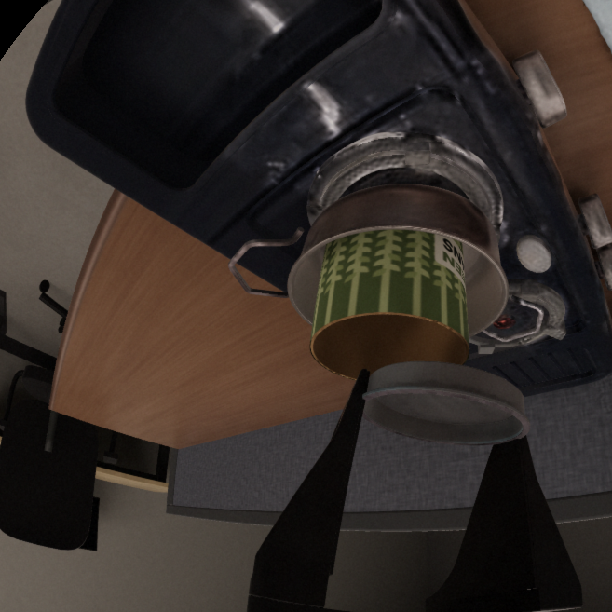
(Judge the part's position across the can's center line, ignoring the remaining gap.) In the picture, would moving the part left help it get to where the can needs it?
Yes
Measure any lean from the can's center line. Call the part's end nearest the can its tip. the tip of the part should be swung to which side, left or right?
left
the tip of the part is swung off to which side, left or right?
right
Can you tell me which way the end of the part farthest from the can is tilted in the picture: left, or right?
Left
